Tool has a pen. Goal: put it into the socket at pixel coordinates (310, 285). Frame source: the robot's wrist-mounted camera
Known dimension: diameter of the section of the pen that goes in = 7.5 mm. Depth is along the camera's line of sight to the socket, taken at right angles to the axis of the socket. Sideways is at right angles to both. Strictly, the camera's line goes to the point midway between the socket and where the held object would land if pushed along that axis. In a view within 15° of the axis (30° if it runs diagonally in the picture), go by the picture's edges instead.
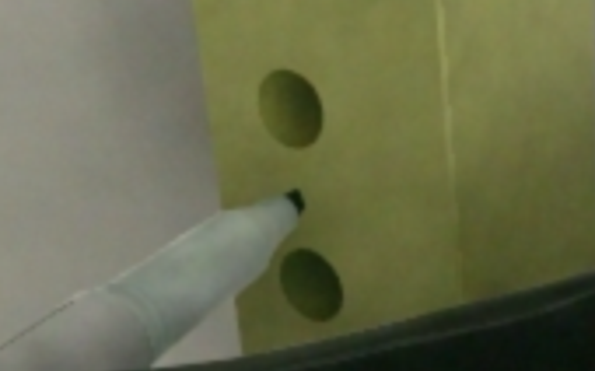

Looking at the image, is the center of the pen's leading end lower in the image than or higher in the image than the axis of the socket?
Higher

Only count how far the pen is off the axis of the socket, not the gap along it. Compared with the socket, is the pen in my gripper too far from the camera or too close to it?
It's too close to the camera.

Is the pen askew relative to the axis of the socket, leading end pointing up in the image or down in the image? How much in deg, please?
4 degrees up

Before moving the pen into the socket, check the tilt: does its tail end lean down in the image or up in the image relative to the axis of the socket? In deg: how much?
4 degrees down

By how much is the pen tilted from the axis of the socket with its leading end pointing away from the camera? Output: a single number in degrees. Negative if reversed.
3

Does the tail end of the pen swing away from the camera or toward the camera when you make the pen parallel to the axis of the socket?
Away

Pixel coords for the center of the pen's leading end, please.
[300, 199]

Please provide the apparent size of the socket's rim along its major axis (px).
79

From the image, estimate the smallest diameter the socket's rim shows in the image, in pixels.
55

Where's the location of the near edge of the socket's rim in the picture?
[335, 271]

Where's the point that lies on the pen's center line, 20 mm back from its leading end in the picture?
[195, 275]

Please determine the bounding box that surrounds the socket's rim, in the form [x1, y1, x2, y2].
[279, 248, 343, 321]

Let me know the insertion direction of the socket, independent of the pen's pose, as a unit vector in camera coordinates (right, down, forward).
[0.60, -0.33, 0.73]

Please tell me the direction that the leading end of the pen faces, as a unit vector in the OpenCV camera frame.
[0.52, -0.37, 0.77]

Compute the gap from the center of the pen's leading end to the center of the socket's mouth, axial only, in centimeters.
0.20

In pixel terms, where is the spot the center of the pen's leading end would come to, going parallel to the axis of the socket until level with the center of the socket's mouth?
[310, 193]
